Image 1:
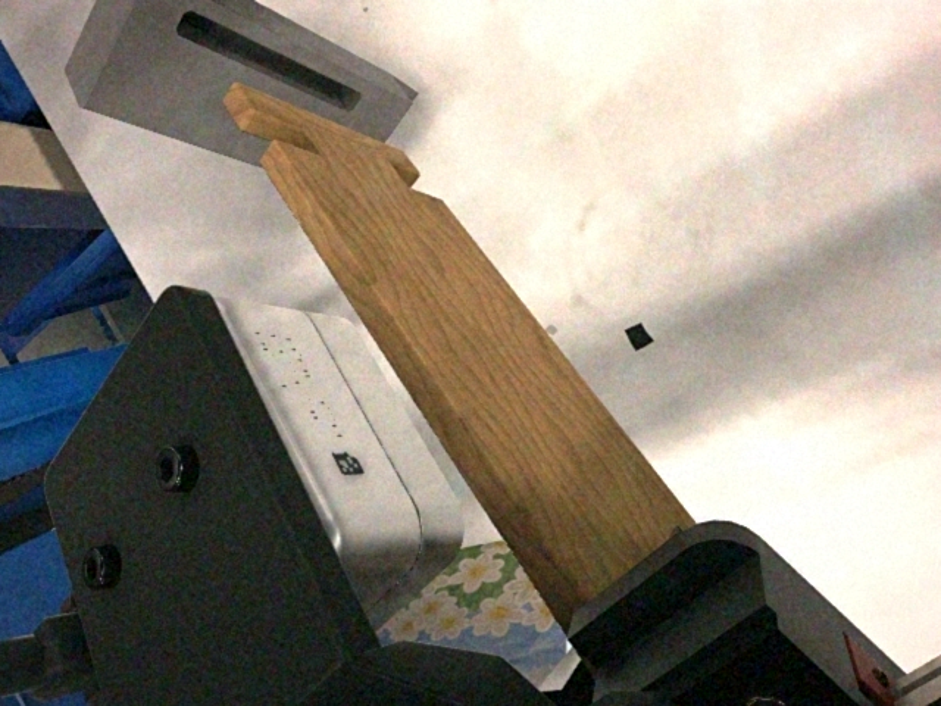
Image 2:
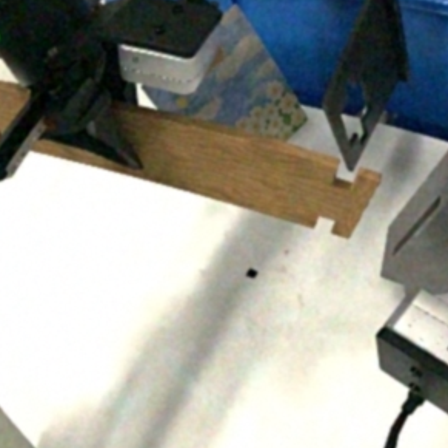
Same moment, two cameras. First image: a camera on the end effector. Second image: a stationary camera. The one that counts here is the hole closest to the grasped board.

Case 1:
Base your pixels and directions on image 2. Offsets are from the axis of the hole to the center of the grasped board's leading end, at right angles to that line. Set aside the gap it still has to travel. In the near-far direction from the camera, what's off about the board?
It's too near the camera.

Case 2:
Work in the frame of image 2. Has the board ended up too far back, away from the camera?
No

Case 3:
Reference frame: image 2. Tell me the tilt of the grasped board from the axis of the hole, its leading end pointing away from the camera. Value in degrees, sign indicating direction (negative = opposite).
-3

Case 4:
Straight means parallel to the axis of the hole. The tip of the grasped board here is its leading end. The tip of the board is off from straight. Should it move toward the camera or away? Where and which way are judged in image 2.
away

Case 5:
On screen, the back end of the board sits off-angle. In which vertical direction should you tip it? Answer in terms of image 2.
Up

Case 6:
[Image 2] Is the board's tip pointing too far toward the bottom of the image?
No

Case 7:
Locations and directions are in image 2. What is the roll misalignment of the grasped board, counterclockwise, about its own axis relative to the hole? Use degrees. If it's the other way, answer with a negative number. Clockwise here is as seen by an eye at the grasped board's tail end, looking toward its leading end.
-1
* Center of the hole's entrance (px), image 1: (278, 67)
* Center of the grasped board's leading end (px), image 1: (321, 128)
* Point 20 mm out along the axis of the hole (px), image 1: (301, 101)
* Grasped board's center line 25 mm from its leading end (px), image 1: (359, 180)
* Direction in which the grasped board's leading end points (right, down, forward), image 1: [-0.53, -0.74, 0.42]
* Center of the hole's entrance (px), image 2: (414, 228)
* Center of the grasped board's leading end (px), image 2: (364, 209)
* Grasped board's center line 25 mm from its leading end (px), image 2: (327, 197)
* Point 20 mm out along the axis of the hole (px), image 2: (388, 217)
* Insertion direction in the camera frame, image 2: [0.94, 0.32, 0.10]
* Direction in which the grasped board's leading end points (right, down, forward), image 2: [0.96, 0.29, 0.04]
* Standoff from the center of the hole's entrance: 0.037 m
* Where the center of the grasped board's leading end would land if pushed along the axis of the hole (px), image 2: (415, 229)
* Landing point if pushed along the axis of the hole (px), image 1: (278, 62)
